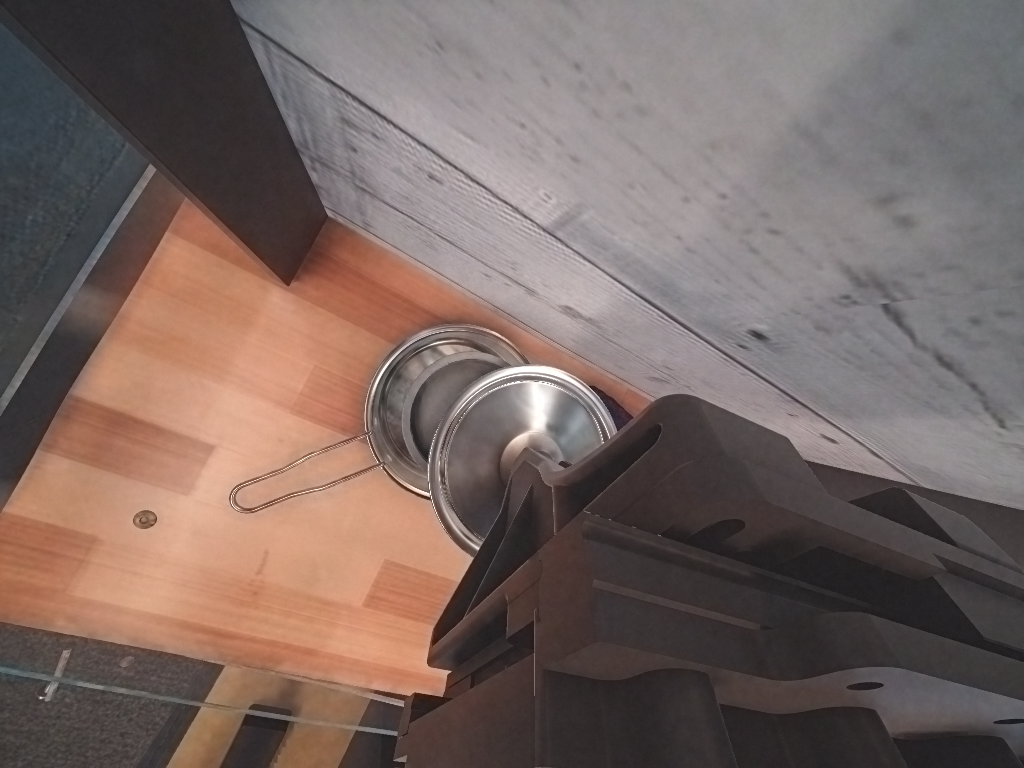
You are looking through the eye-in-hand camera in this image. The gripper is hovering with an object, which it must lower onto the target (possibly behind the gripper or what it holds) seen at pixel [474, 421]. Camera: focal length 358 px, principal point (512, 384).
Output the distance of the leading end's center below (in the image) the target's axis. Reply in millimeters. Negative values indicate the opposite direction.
20.6
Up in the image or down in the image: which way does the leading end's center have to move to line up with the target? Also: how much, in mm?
up, 20.6 mm
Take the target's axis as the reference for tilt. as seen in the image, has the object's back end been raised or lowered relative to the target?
it's been raised.
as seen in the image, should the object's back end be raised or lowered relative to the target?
it should be lowered.
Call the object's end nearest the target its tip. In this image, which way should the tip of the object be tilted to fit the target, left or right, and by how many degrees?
Left, 2 degrees
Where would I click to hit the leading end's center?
(529, 464)
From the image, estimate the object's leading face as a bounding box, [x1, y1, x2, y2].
[441, 377, 607, 553]
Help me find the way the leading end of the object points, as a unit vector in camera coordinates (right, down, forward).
[-0.26, 0.04, 0.96]
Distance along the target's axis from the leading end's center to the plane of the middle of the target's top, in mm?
Can't tell exactly when looking along the axis: roughly 3 to 21 mm. A side view would help.
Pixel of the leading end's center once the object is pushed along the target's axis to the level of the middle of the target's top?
(523, 459)
